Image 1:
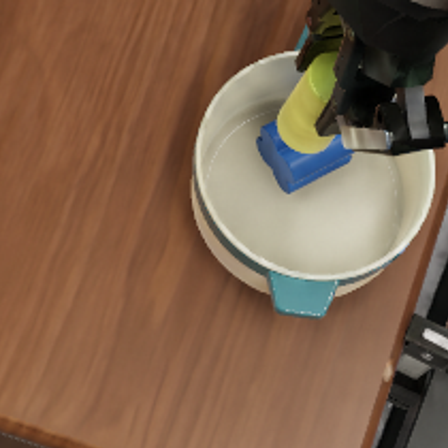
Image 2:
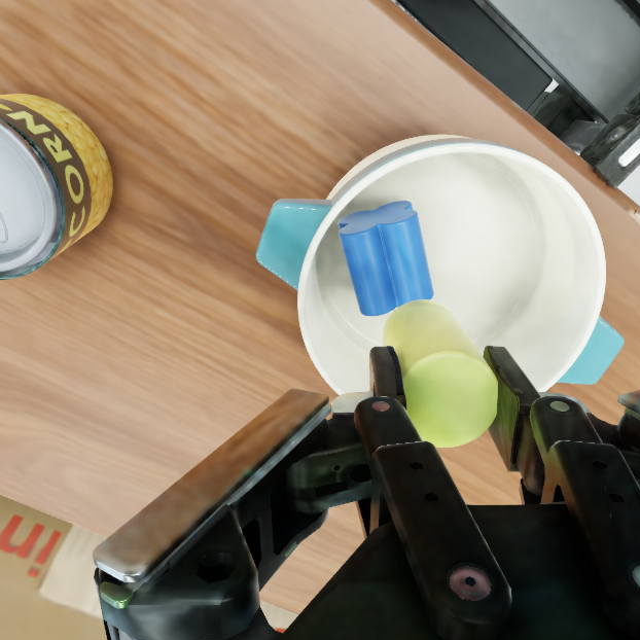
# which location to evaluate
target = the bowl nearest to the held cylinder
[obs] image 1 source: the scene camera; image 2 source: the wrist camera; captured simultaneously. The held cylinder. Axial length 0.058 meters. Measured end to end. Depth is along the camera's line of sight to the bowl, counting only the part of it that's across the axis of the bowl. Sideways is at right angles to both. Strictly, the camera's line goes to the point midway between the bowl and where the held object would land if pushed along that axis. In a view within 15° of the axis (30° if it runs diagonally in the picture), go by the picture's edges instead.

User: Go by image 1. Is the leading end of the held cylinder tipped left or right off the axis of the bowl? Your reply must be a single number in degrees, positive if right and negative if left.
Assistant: -5
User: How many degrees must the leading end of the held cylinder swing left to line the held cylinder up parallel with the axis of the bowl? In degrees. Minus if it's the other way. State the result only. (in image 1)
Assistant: -5
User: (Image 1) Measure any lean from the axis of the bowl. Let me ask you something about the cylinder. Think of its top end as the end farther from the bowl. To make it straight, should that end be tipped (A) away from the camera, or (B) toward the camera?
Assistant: B
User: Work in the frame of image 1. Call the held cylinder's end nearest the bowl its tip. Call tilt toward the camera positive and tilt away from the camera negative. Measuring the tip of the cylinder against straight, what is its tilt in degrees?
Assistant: +7°
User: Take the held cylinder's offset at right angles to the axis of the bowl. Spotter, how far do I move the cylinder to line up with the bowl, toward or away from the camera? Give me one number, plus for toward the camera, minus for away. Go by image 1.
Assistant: +8.1 mm
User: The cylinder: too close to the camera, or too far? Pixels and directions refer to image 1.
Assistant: Too far
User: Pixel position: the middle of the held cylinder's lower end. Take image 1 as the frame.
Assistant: (305, 126)
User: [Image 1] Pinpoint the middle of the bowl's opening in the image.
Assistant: (317, 162)
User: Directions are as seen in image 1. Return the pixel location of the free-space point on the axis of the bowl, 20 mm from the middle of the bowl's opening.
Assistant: (324, 149)
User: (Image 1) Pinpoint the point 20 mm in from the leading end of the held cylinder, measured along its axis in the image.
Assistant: (316, 110)
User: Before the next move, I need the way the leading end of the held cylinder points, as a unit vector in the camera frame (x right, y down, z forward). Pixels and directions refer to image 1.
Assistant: [-0.37, 0.30, 0.88]
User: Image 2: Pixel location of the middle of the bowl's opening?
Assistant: (451, 306)
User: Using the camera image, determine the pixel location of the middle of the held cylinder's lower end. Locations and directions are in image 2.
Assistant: (420, 337)
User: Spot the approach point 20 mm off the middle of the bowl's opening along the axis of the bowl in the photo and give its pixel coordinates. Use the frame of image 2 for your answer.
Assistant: (462, 328)
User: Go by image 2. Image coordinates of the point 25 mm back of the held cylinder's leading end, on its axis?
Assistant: (430, 360)
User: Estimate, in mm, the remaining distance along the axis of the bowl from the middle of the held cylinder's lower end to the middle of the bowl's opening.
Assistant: 16.8 mm
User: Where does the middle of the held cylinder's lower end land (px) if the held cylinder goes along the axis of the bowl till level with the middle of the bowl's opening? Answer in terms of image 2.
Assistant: (414, 318)
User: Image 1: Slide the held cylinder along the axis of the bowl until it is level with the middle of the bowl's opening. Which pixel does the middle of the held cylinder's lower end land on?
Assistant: (299, 138)
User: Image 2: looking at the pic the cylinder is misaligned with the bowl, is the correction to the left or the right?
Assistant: to the right
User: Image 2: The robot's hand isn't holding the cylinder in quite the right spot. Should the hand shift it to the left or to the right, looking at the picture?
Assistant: It should shift it to the right.
